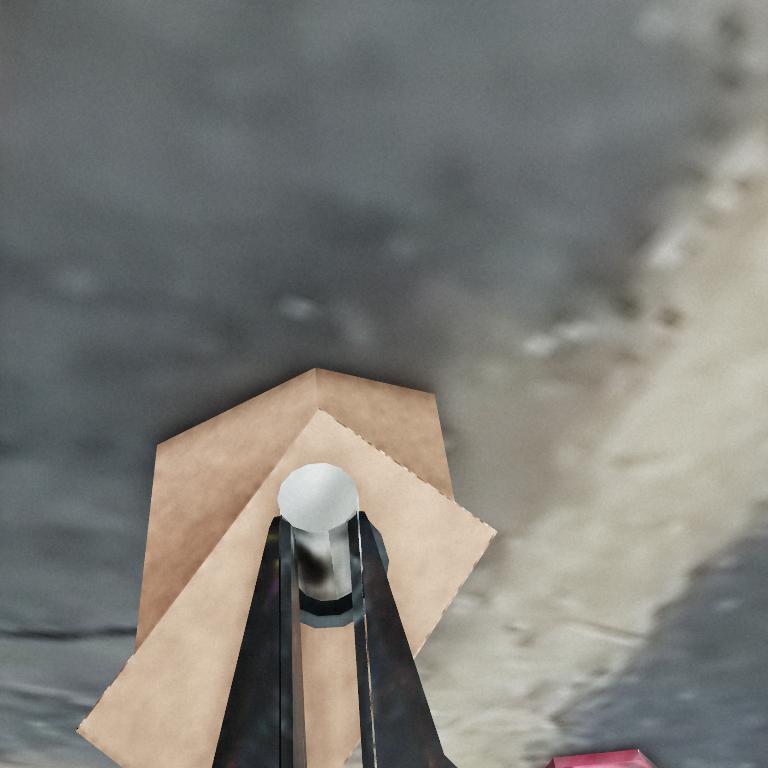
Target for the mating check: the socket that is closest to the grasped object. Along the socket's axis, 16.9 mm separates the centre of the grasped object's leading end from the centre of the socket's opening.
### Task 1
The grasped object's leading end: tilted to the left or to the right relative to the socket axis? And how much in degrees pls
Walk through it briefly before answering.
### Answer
Leading end at (328, 568)
10 mm back along its center line: (322, 530)
If it were straight, that would be at (327, 560)
The difference has a component of 6.0 px to the left
At about 8.42 px/mm, that's 6.0 / 8.42 = 0.7 mm
Its tail end leans asin(0.7 / 10) = 4° that way, so its leading end points to the right
Answer: 4° right
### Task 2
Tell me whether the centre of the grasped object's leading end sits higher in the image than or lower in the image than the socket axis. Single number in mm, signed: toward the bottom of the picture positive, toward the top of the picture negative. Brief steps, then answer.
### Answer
Leading end at (328, 568), socket at (326, 564)
Gap along the axis ≈ 16.9 mm
Pushed straight in, it lands at (328, 579)
Its miss has a component of 15.3 px toward the bottom of the picture
Scale that way ≈ 6.94 px/mm
Offset = 15.3 / 6.94 = 2.2 mm
Answer: +2.2
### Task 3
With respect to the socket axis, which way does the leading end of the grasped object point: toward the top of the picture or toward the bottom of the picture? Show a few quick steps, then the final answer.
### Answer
Leading end at (328, 568)
10 mm back along its center line: (322, 530)
If it were straight, that would be at (327, 560)
The difference has a component of 30.8 px toward the top of the picture
At about 8.48 px/mm, that's 30.8 / 8.48 = 3.6 mm
Its tail end leans asin(3.6 / 10) = 21° that way, so its leading end points toward the bottom of the picture
Answer: Down
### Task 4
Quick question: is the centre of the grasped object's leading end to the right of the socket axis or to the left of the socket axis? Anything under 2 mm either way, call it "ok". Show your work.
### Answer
Leading end at (328, 568), socket at (326, 564)
Gap along the axis ≈ 16.9 mm
Pushed straight in, it lands at (328, 579)
Its miss has a component of 2.0 px to the right
Scale that way ≈ 6.84 px/mm
Offset = 2.0 / 6.84 = 0.3 mm
Answer: ok
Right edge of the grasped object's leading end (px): (363, 567)
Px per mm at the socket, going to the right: 6.8
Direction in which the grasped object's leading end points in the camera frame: [0.02, 0.62, 0.79]
